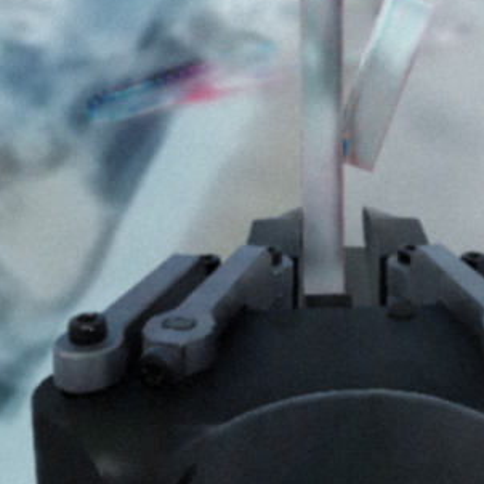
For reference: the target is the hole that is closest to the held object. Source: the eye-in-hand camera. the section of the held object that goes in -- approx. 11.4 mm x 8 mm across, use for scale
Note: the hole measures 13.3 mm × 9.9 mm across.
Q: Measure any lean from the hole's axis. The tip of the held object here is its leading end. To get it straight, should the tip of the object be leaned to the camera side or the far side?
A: Lean it 4° to the far side.
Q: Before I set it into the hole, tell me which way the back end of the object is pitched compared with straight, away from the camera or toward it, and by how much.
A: Away from the camera by 4°
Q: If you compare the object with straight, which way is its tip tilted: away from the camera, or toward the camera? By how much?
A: Toward the camera, 4 degrees
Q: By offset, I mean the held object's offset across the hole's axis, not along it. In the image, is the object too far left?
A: Yes
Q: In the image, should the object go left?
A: No
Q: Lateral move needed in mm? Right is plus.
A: 1.9 mm
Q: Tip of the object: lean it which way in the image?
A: Left
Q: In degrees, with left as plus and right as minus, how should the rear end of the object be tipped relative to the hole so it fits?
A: -4°
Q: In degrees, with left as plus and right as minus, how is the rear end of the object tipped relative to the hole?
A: +4°
